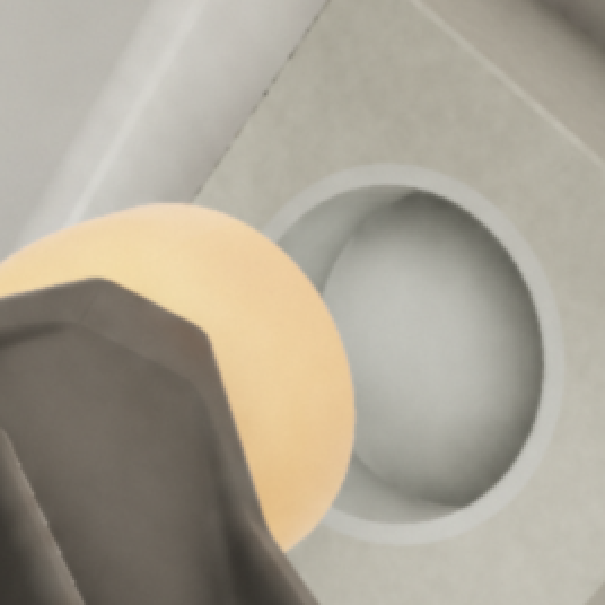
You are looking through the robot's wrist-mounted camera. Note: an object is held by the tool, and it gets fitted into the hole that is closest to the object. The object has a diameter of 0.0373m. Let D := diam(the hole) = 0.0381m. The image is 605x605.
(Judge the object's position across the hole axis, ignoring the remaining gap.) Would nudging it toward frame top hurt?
No

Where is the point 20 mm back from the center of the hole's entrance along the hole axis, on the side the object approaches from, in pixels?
(287, 367)

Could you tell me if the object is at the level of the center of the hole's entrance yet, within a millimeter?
no

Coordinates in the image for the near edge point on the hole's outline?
(542, 337)

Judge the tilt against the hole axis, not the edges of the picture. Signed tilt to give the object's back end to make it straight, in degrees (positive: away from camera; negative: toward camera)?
+4°

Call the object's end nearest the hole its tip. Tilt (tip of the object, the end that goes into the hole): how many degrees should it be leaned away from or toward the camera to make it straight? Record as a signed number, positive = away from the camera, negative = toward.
-4°

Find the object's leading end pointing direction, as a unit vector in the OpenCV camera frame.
[0.56, -0.23, 0.80]

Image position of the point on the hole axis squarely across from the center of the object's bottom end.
(189, 379)

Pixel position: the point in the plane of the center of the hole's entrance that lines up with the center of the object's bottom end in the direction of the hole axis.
(380, 363)

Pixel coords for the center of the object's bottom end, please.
(185, 386)

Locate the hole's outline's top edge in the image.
(363, 186)

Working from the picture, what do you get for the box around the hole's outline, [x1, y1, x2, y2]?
[242, 185, 543, 524]

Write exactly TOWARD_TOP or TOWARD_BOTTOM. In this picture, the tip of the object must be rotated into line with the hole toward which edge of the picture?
TOWARD_BOTTOM
